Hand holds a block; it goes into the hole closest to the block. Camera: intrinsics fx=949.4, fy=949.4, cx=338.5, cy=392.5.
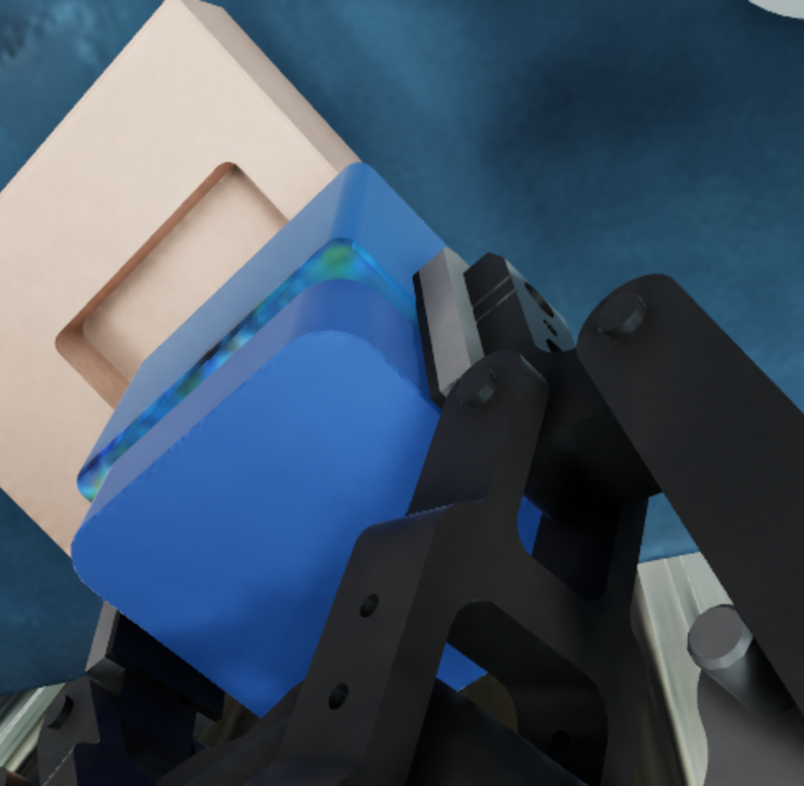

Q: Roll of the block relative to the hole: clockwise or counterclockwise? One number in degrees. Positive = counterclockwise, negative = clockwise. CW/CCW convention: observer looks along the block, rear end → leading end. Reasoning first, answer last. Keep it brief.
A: Across its leading end, its midline runs from (238, 269) to (461, 479)
Matched to the hole, that would run from (237, 270) to (462, 478)
So it's rolled about 1° clockwise
=> -1
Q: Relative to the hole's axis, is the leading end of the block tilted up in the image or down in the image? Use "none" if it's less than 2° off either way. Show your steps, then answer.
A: Leading end at (355, 379)
50 mm back along its center line: (336, 528)
If it were straight, that would be at (303, 470)
The difference has a component of 59.6 px down in the image
At about 6.01 px/mm, that's 59.6 / 6.01 = 9.9 mm
Its rear end leans asin(9.9 / 50) = 11° that way, so its leading end points up in the image
=> Up
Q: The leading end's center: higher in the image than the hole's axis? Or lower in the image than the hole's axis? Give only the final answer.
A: Higher
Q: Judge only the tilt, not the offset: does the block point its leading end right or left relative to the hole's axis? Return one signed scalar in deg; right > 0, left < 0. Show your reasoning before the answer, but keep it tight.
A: Leading end at (355, 379)
50 mm back along its center line: (336, 528)
If it were straight, that would be at (303, 470)
The difference has a component of 31.2 px right
At about 6.4 px/mm, that's 31.2 / 6.4 = 4.9 mm
Its rear end leans asin(4.9 / 50) = 6° that way, so its leading end points left
=> -6
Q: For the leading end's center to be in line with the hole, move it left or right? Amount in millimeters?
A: 34.4 mm left
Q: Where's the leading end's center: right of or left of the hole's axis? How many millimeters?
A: 34.4 mm right
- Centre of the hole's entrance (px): (231, 355)
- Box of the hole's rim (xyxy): [49, 154, 425, 532]
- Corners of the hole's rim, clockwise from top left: (228, 154), (425, 368), (233, 532), (49, 343)
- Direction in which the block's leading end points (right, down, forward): [0.08, -0.48, 0.88]
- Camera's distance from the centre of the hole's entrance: 22.7 cm
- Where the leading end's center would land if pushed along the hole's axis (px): (375, 345)
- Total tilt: 13°
